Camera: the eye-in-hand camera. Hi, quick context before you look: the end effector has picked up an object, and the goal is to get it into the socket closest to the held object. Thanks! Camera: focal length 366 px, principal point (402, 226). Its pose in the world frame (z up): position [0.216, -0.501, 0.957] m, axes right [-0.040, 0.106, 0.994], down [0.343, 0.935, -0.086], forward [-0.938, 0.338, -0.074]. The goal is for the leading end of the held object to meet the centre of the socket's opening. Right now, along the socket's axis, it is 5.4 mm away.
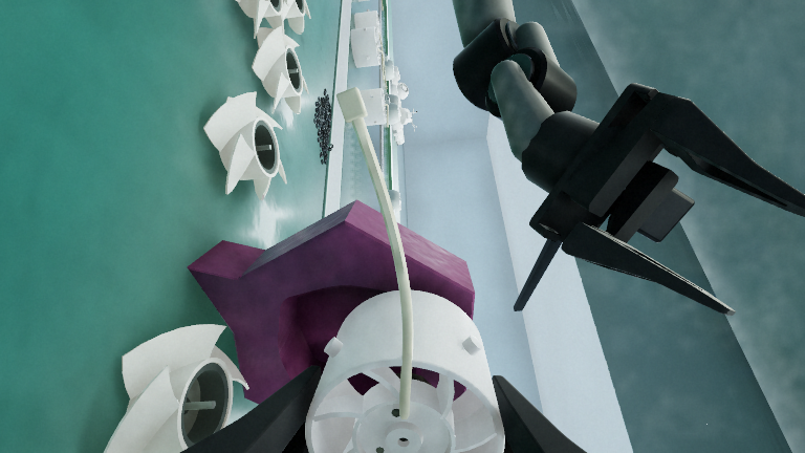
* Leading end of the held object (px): (408, 356)
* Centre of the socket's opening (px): (350, 350)
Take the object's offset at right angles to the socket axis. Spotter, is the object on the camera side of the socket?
Yes
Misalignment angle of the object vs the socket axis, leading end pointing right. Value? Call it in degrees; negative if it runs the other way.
1
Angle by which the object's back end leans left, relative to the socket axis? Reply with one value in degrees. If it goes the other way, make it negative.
1
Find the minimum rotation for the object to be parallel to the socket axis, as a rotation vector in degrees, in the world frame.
[0, -1, 2]
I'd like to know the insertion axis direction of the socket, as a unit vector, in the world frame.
[-1.00, 0.00, 0.00]
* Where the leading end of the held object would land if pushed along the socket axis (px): (409, 346)
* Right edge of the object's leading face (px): (482, 368)
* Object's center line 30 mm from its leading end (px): (404, 431)
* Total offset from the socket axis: 20.8 mm
